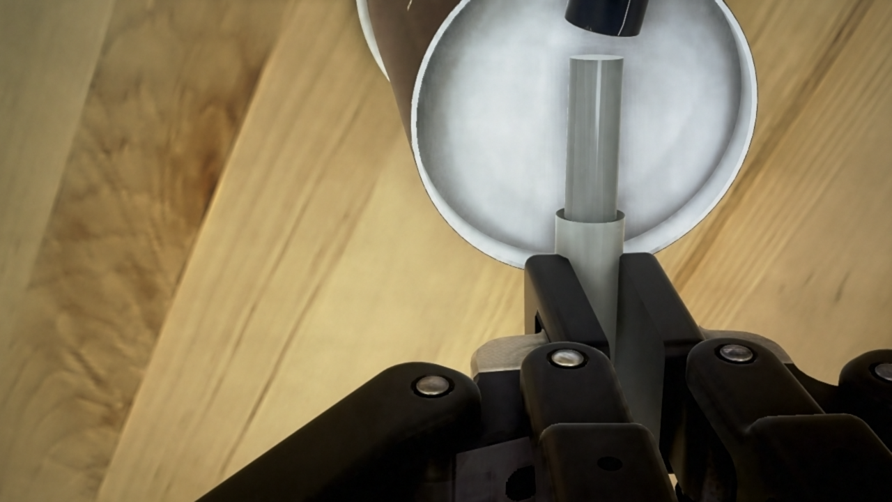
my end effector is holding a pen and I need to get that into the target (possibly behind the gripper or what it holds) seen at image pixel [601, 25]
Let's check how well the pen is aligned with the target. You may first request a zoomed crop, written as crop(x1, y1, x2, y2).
crop(420, 0, 740, 320)
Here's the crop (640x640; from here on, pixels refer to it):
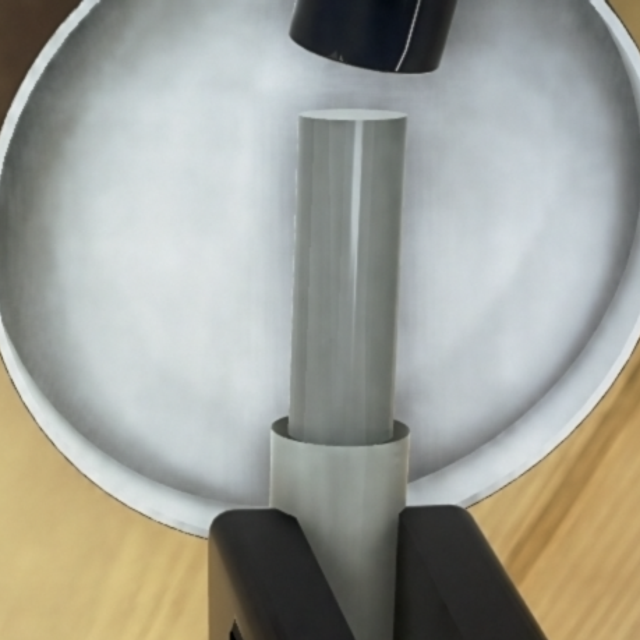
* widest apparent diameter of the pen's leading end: 110 px
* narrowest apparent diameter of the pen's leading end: 11 px
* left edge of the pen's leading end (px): (297, 113)
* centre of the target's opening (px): (363, 51)
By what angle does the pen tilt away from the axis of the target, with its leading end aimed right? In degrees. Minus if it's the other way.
-12
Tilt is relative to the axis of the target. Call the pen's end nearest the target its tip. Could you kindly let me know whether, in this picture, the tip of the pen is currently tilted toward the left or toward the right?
The tip is tilted toward the left.
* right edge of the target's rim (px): (427, 66)
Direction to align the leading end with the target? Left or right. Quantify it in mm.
0.4 mm left
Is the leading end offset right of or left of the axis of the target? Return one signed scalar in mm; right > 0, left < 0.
0.4
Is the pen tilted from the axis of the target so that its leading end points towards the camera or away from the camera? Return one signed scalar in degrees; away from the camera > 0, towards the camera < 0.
8
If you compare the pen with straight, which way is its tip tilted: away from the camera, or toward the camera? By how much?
Away from the camera, 8 degrees
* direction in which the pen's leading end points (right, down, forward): [-0.01, -0.96, -0.29]
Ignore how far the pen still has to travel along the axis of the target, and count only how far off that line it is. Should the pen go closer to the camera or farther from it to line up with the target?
Closer
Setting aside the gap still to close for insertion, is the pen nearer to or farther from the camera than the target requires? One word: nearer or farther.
farther
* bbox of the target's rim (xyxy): [299, 32, 427, 71]
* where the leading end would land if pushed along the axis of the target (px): (369, 47)
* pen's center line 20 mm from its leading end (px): (343, 352)
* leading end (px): (352, 114)
